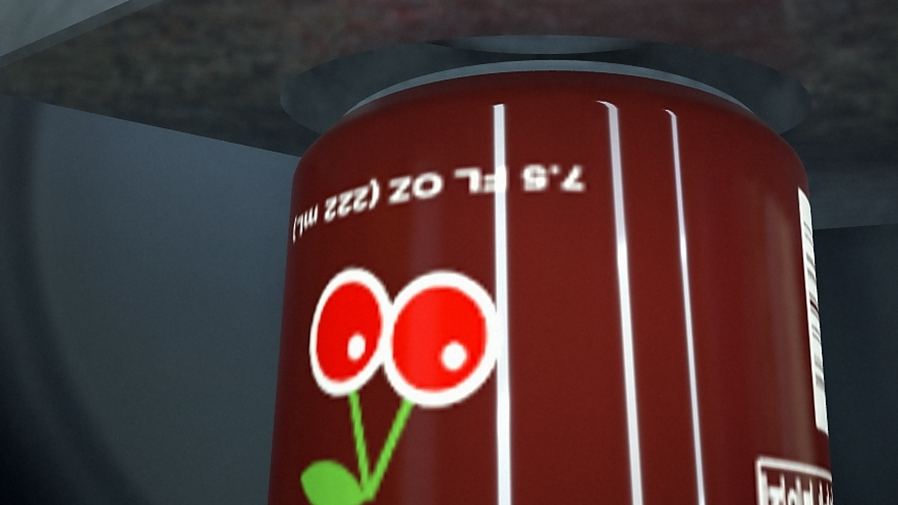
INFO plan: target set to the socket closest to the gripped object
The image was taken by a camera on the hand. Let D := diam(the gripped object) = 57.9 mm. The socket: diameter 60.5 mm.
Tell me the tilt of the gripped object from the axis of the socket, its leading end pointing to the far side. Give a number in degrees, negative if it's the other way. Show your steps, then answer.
If it were straight, the gripped object would be seen about 78° from end-on
It's seen about 68° from end-on
Its back end leans 78 - 68 = 10° to the near side, so its leading end points to the far side
Answer: 10
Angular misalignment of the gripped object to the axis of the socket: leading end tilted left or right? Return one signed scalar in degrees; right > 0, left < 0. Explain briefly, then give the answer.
Leading end at [543, 153]
30 mm back along its center line: [543, 410]
If it were straight, that would be at [538, 412]
The difference has a component of 4.7 px right
At about 9.05 px/mm, that's 4.7 / 9.05 = 0.5 mm
Its back end leans asin(0.5 / 30) = 1° that way, so its leading end points left
Answer: -1
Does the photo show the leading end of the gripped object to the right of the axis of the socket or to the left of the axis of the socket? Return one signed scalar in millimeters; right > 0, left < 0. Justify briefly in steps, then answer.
Leading end at [543, 153], socket at [539, 116]
Gap along the axis ≈ 4.4 mm
Pushed straight in, it lands at [544, 116]
Its miss has a component of 5.1 px right
Scale that way ≈ 8.53 px/mm
Offset = 5.1 / 8.53 = 0.6 mm
Answer: 0.6
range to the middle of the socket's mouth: 12.9 cm
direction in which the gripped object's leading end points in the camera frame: [0.03, -0.95, 0.31]
